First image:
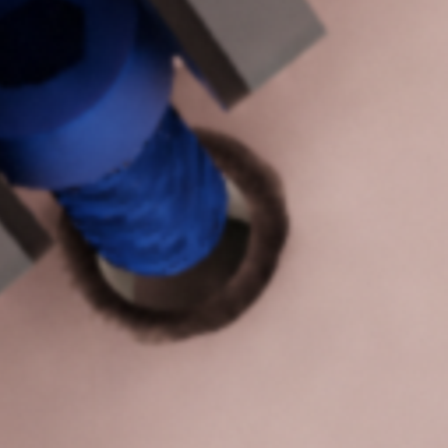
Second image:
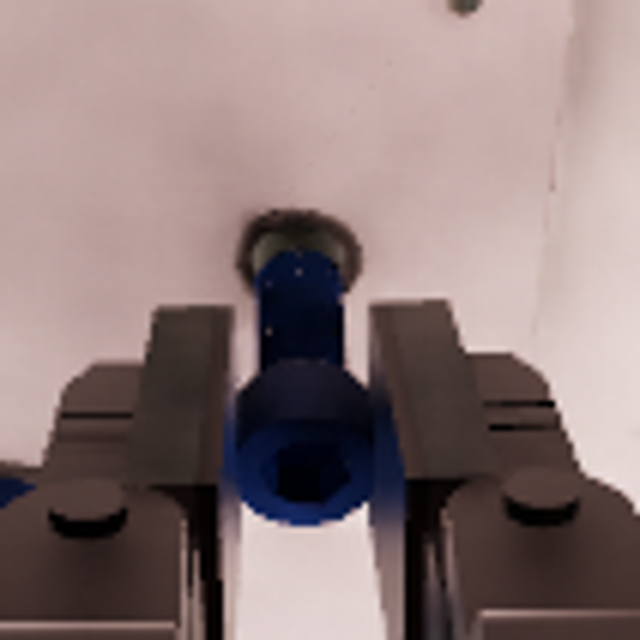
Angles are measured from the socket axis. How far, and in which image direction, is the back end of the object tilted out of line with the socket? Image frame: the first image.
2° to the left
